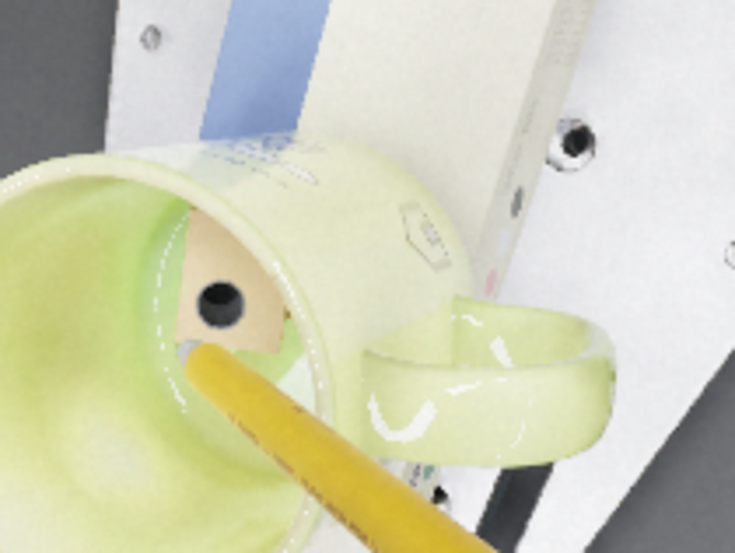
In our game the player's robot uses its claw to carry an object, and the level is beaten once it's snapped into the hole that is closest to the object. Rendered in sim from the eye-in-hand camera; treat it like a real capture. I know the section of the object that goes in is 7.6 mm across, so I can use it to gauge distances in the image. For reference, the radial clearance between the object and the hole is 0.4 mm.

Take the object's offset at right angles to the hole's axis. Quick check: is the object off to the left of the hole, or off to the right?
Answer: It's off to the left.
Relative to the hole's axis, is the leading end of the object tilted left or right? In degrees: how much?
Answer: Left, 15.4 degrees
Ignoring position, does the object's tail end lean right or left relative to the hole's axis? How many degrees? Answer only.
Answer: Right, 15.4 degrees
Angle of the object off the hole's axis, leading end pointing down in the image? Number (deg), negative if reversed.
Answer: -0.2
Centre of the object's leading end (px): (189, 351)
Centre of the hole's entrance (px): (220, 305)
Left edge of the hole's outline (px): (197, 305)
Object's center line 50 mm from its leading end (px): (294, 438)
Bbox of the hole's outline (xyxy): [198, 283, 242, 327]
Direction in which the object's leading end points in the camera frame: [-0.23, -0.24, 0.94]
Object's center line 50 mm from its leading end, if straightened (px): (183, 439)
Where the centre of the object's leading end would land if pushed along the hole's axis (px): (192, 302)
